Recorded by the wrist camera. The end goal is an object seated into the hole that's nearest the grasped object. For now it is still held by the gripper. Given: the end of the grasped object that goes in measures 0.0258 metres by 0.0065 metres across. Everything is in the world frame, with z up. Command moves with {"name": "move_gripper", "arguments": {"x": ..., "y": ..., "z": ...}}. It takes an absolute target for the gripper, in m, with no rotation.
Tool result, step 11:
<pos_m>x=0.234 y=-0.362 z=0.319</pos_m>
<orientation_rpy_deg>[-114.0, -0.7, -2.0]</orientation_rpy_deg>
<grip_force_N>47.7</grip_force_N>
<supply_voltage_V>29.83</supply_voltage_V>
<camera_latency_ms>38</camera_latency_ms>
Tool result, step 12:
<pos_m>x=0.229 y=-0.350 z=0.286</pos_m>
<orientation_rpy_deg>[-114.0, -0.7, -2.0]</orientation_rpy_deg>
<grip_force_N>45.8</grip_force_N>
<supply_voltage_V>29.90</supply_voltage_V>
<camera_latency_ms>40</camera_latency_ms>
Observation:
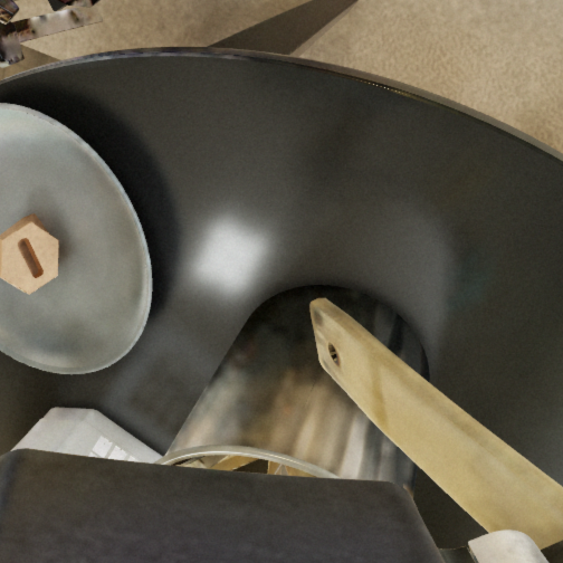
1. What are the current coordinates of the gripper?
x=0.229 y=-0.350 z=0.286
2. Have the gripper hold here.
{"name": "move_gripper", "arguments": {"x": 0.229, "y": -0.350, "z": 0.286}}
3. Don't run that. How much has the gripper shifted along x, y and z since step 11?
x=-0.005 y=0.012 z=-0.033
